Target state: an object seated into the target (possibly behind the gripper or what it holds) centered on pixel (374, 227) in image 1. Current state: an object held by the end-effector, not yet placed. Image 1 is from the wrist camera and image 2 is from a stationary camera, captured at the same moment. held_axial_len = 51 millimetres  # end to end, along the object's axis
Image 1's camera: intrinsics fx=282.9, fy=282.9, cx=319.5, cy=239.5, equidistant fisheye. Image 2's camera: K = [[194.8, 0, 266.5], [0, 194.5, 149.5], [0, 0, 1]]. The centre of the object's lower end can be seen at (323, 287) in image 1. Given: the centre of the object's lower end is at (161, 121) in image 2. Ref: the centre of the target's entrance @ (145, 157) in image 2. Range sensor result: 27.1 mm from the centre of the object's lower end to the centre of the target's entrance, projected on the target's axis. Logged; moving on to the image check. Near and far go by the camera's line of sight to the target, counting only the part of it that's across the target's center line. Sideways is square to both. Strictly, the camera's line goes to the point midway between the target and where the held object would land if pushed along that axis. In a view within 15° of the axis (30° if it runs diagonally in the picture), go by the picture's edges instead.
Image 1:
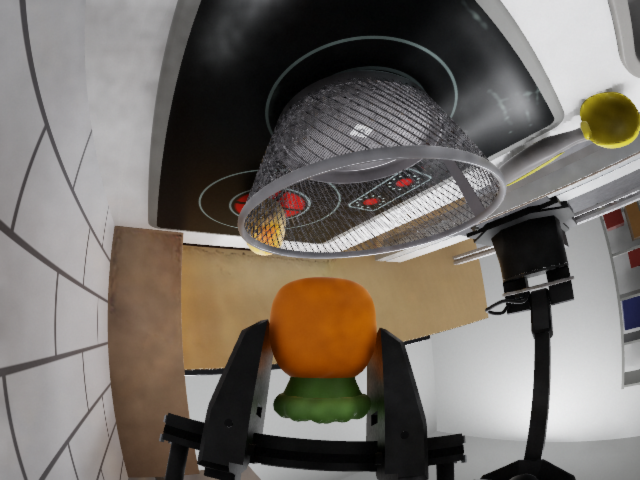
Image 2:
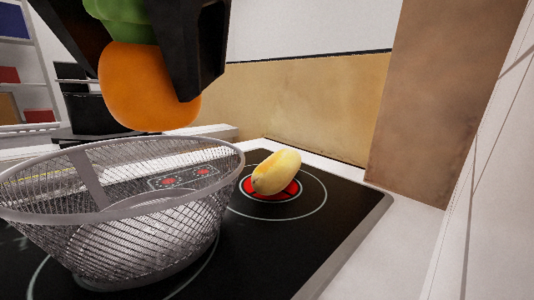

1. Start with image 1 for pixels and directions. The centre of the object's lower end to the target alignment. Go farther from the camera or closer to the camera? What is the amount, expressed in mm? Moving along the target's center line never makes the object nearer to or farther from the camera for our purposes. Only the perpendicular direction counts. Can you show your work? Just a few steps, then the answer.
Image 1: leading end at (323, 287), target at (374, 227)
Image 2: leading end at (161, 121), target at (145, 157)
Let g be the gap along the axis, d the offset away from image 1's camera, and s the offset to the right in image 1
s ≈ -24.5 mm
In image 1 it looks 20.3 mm out along the axis: 0.95 g + 0.31 d + 0.03 s = 20.3
In image 2 it looks 9.3 mm across the axis (right is positive): 0.63 d - 0.77 s = 9.3
Solving: g = 27.1 mm, d = -15.2 mm
Answer: 15.2 mm farther

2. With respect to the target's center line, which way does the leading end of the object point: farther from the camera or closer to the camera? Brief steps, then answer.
If it were straight, the object would be seen about 83° from end-on
It's seen about 73° from end-on
Its rear end leans 83 - 73 = 10° closer to the camera, so its leading end points farther from the camera
Answer: farther

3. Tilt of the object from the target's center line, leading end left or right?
right
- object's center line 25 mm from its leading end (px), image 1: (322, 351)
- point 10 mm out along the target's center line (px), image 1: (377, 248)
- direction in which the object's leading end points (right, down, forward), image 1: [0.01, -0.90, 0.44]
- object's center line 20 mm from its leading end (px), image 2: (154, 79)
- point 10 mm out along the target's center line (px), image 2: (143, 142)
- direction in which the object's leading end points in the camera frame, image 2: [-0.09, 0.87, 0.48]
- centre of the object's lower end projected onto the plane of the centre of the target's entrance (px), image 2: (168, 170)
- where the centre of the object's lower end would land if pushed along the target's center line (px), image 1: (317, 222)

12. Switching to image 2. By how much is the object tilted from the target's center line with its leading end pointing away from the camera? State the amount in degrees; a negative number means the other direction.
10

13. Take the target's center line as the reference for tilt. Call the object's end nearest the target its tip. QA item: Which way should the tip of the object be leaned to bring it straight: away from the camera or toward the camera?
The tip should be leaned 10° toward the camera.
